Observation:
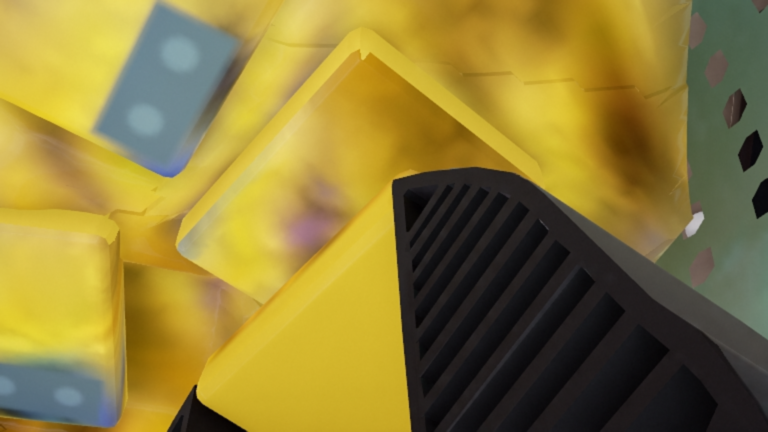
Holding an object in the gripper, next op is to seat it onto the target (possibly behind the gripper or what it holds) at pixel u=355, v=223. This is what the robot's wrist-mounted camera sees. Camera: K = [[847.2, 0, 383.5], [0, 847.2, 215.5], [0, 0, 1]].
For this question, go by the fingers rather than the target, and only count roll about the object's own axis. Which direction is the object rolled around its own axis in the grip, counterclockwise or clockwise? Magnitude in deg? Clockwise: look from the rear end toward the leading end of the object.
1° clockwise
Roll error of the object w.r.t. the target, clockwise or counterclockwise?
Counterclockwise
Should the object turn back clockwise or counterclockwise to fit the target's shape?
clockwise
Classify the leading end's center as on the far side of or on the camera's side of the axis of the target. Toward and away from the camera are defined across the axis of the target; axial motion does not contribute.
Far side
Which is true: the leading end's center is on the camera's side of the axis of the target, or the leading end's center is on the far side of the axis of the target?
Far side
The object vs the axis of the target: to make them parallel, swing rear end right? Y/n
Yes
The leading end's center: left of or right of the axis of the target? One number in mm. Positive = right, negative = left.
6.3
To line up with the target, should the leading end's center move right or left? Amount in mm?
6.3 mm left
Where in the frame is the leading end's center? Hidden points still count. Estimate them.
(405, 343)
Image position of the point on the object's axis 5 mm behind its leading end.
(400, 374)
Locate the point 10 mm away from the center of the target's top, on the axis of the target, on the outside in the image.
(352, 272)
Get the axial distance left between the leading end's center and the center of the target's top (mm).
17.2
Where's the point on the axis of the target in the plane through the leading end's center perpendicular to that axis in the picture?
(351, 313)
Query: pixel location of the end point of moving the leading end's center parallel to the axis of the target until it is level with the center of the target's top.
(402, 252)
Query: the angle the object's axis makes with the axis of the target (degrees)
8
